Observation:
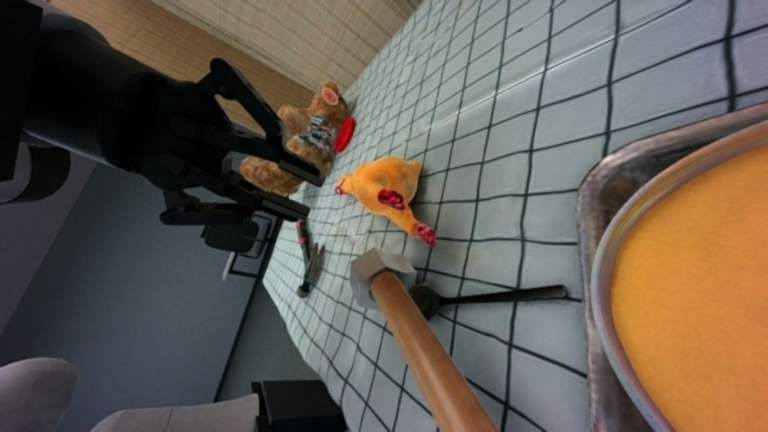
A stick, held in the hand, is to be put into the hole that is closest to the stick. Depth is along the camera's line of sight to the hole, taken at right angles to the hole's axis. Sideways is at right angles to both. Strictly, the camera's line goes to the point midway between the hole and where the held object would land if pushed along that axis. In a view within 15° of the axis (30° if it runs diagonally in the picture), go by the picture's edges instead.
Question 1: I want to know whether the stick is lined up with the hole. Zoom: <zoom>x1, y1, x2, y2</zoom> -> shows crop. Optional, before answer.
<zoom>310, 220, 470, 380</zoom>
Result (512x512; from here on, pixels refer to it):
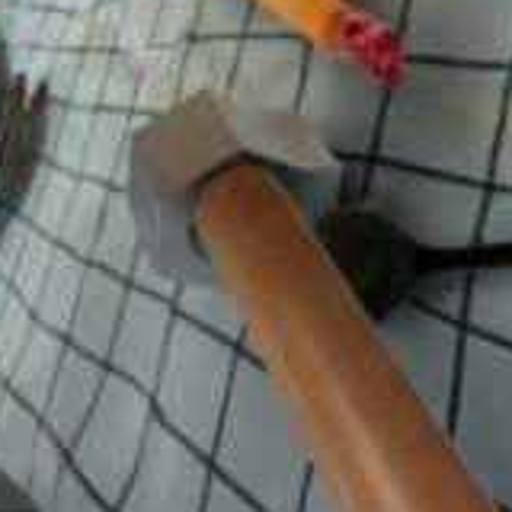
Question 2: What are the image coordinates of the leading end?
(237, 203)
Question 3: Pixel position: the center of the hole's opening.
(235, 224)
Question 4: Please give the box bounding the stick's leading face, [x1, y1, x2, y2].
[193, 164, 279, 239]
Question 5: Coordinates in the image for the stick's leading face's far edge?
(252, 231)
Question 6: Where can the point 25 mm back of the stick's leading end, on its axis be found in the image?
(271, 263)
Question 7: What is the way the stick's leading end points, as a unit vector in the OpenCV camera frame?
[-0.37, -0.41, 0.83]
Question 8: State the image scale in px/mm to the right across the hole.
3.3
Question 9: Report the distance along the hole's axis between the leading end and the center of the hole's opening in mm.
4.3 mm
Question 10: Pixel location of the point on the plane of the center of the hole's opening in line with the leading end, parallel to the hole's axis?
(231, 193)
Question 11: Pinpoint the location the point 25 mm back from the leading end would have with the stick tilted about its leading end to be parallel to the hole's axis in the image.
(270, 262)
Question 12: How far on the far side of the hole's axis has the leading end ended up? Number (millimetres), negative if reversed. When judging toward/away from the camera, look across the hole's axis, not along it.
-11.7
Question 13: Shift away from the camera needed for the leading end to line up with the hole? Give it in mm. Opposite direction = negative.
11.7
